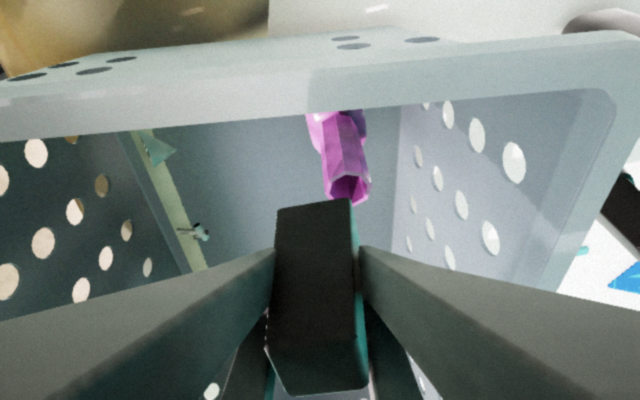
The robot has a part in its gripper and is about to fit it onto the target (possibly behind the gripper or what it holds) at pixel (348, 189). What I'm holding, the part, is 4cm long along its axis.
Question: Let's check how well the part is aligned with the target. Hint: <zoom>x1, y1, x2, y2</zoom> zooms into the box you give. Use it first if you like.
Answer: <zoom>180, 60, 520, 400</zoom>
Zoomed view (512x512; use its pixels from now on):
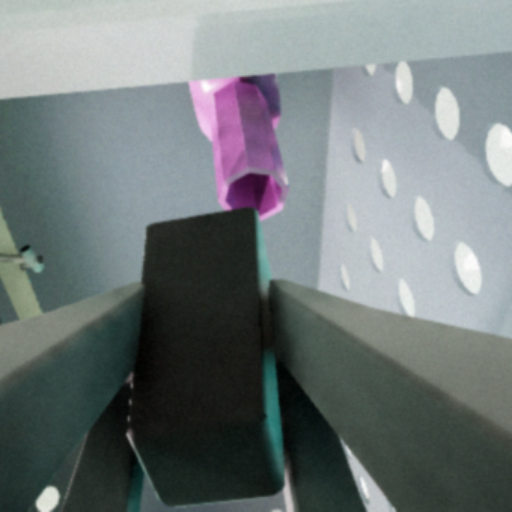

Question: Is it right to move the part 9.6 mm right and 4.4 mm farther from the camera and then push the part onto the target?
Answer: Not yet. Swing the part's tail end 3° right and 6° farther from the camera, pivoting on its leading end. Then make that move, and guide it straight on.
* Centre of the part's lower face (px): (211, 260)
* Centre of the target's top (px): (253, 195)
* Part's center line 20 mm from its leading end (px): (210, 344)
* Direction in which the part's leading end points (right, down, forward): [0.01, -0.55, 0.83]
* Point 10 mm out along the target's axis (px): (259, 226)
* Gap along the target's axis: 22.0 mm
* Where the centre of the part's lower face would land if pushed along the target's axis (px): (206, 185)
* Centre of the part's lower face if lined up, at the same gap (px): (266, 270)
